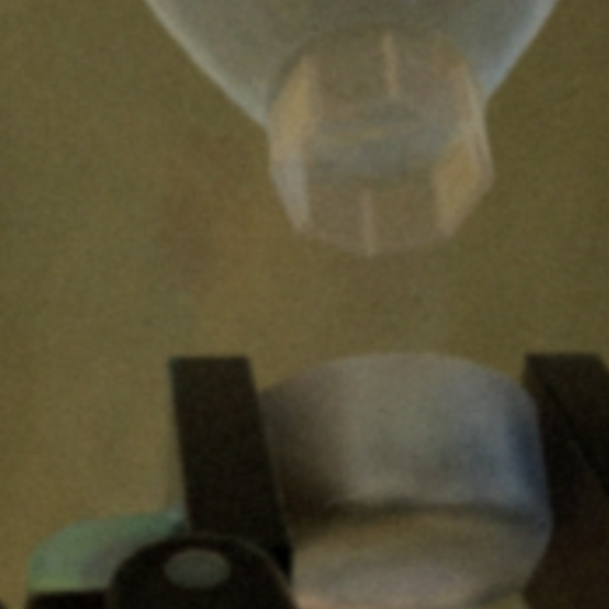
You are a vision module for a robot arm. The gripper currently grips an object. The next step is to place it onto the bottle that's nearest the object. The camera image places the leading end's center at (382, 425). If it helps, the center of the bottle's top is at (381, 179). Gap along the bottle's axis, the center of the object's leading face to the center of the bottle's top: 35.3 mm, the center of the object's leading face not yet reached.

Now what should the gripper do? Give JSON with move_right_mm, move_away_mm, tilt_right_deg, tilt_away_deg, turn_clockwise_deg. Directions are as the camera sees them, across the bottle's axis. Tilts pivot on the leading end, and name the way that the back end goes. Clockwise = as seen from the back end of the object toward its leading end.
{"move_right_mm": 2.2, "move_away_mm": 2.3, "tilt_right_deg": 0, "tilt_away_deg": -13, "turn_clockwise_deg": 0}
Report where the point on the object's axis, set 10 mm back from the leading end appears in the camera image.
(392, 525)
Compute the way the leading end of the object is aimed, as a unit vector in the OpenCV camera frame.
[-0.02, -0.86, 0.51]
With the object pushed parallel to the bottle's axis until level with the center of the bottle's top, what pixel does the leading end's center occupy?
(358, 165)
